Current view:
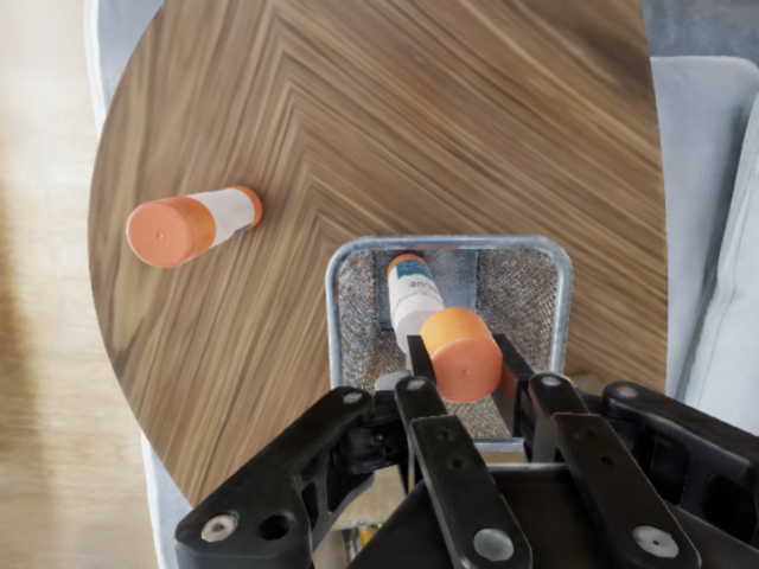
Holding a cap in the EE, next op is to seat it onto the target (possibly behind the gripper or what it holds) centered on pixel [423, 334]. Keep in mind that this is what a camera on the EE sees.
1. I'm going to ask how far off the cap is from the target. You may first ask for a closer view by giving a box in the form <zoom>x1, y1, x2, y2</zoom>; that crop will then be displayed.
<zoom>370, 250, 540, 420</zoom>
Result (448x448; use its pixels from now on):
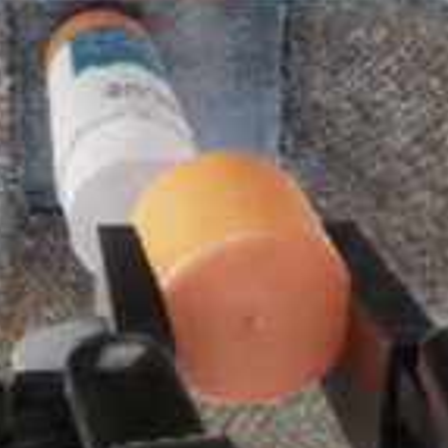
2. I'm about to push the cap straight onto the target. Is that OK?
No. Swing the cap's tail end 4° nearer to the camera, pivoting on its leading end. Shift the cap 11 mm to the left and 1 mm further from the camera. Then push it straight on.
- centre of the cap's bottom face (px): (219, 233)
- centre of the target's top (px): (140, 222)
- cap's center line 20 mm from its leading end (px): (247, 304)
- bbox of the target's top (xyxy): [69, 154, 212, 287]
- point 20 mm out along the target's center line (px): (154, 276)
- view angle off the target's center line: 24°
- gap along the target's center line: 15 mm
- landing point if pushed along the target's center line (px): (203, 196)
